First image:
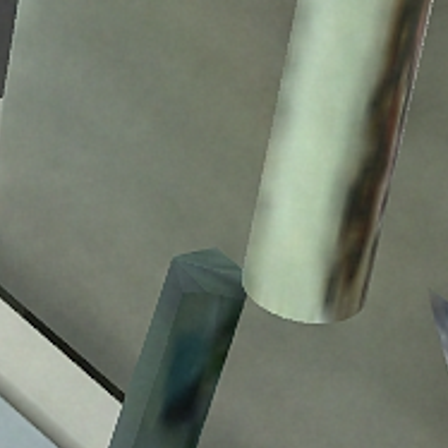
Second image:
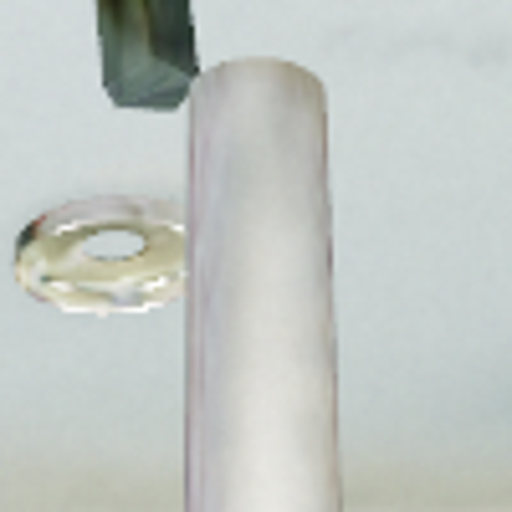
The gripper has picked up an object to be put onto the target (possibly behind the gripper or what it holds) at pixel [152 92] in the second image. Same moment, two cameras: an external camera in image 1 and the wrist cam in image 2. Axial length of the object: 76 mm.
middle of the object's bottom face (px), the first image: (304, 287)
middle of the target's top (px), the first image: (211, 269)
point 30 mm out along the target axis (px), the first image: (286, 14)
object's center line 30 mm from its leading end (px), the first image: (360, 22)
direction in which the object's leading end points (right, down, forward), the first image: [-0.18, 0.84, 0.51]
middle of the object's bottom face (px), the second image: (256, 95)
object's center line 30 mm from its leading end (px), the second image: (261, 410)
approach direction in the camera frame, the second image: [-0.08, -0.93, 0.37]
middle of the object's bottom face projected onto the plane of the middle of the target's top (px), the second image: (253, 72)
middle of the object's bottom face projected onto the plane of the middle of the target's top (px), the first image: (297, 308)
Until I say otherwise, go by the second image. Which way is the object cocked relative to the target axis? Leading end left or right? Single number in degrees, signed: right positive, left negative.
5
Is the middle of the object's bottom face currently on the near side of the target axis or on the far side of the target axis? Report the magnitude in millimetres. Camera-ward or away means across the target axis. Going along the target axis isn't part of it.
near side, 1.6 mm
